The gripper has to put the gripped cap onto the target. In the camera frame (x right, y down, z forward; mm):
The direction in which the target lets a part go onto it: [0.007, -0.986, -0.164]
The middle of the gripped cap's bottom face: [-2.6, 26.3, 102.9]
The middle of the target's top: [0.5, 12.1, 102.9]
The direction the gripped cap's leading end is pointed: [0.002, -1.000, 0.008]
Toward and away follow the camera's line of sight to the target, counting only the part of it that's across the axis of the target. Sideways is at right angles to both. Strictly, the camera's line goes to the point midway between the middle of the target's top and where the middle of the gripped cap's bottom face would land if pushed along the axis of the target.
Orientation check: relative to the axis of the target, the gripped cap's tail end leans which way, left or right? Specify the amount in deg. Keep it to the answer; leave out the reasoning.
0°

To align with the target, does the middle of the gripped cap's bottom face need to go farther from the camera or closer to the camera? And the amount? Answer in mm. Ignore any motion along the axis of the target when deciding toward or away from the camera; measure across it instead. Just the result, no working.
farther, 2.3 mm

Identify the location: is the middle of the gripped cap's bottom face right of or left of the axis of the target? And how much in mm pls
left, 2.9 mm

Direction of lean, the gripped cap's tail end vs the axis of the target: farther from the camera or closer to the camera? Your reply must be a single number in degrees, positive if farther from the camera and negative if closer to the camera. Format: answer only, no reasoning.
-10
